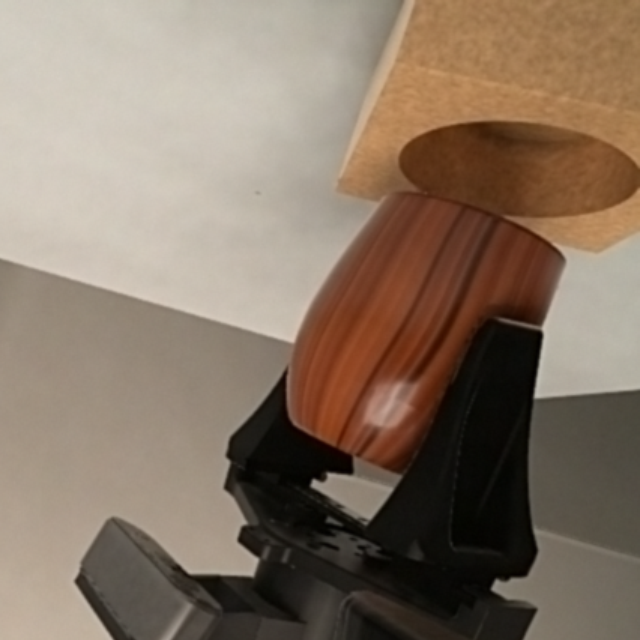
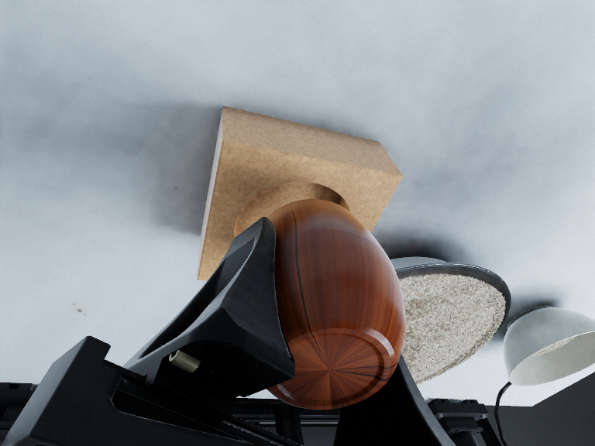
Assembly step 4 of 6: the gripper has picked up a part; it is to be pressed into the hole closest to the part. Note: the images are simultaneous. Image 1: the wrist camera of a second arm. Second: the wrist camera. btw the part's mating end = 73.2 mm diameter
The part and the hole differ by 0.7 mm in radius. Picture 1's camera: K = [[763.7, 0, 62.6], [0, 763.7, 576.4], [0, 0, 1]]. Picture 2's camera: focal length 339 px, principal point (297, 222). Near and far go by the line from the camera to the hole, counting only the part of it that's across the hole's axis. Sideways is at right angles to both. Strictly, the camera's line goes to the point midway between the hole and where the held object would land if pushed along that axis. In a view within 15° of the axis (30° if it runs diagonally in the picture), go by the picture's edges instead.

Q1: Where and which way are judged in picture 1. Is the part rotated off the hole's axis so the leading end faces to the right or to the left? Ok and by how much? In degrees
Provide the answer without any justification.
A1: right, 10 deg

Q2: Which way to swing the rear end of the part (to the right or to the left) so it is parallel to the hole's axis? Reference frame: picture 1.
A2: right

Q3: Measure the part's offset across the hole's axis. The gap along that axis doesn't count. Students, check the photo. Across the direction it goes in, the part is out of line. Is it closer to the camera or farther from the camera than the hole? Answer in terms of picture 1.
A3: Closer

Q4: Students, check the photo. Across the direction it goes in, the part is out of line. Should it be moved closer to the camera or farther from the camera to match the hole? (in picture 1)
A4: Farther

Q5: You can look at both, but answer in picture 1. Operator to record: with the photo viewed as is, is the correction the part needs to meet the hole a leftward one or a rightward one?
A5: Rightward

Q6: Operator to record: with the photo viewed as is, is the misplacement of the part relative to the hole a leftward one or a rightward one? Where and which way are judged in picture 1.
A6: Leftward

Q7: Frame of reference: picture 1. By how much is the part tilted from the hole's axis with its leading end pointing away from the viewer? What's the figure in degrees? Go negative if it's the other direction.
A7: -7
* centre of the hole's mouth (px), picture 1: (511, 174)
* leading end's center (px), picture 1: (472, 229)
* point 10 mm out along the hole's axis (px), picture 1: (500, 205)
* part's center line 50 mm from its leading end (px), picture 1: (394, 369)
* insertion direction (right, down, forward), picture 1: [0.27, -0.94, -0.19]
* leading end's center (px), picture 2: (309, 247)
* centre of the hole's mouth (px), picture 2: (294, 231)
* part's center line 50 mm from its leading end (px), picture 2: (319, 310)
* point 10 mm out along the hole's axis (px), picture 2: (296, 242)
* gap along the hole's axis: 20.9 mm
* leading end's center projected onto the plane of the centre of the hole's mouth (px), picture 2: (303, 224)
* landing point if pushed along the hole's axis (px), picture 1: (495, 165)

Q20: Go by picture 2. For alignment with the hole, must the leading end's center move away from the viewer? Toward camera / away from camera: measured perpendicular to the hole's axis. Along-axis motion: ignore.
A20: yes
